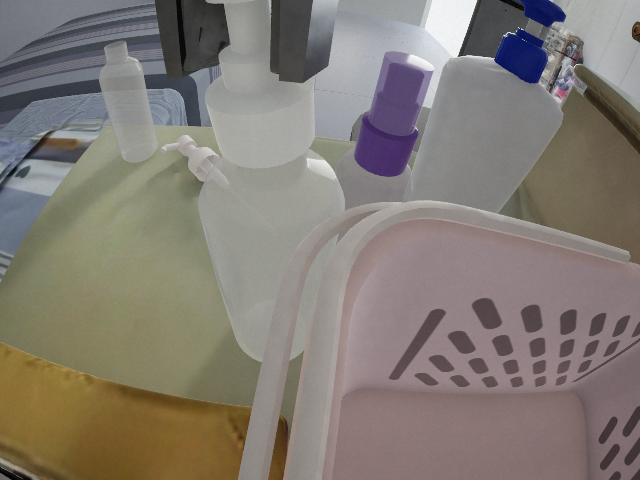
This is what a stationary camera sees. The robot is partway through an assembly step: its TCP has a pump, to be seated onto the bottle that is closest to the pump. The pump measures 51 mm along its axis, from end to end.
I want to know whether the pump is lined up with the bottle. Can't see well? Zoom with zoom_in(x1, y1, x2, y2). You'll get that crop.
zoom_in(150, 0, 440, 290)
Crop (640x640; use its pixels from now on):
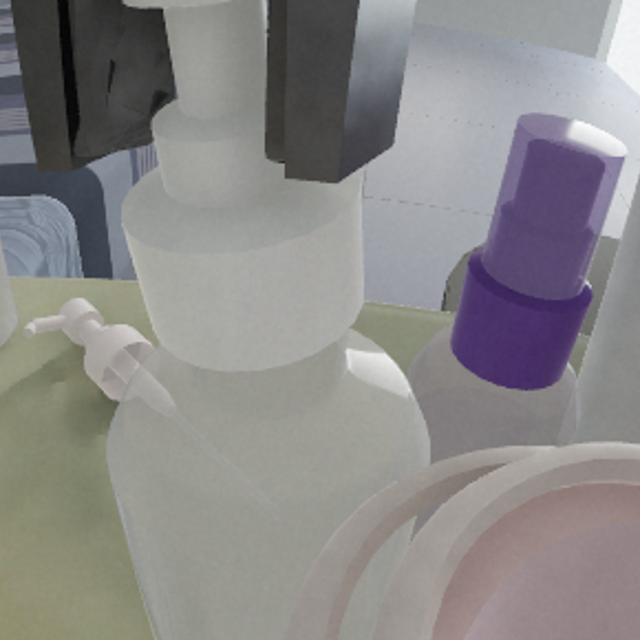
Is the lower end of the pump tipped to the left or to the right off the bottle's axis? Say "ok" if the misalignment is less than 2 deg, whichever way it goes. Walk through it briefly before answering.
Lower end at (256, 300)
30 mm back along its center line: (228, 53)
If it were straight, that would be at (266, 48)
The difference has a component of 36.3 px to the left
At about 10.74 px/mm, that's 36.3 / 10.74 = 3.4 mm
Its upper end leans asin(3.4 / 30) = 7° that way, so its lower end points to the right
So: Right
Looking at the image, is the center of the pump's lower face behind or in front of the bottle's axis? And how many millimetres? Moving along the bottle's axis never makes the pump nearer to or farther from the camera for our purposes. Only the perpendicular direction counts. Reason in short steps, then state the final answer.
Lower end at (256, 300), bottle at (269, 360)
Gap along the axis ≈ 9.7 mm
Pushed straight on, it lands at (256, 364)
Its miss has a component of 3.6 px toward the viewer
Scale that way ≈ 4.9 px/mm
Offset = 3.6 / 4.9 = 0.7 mm
So: 0.7 mm in front
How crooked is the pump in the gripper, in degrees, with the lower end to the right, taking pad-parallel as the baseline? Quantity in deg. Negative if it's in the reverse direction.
-1
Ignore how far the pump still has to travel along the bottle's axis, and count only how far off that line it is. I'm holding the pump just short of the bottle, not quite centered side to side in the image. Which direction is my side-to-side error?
Leftward.
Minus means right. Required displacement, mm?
-1.7 mm
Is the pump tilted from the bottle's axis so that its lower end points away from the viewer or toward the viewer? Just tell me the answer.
Away
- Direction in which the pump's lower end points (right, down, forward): [-0.01, 0.56, 0.83]
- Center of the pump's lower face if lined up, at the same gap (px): (271, 297)
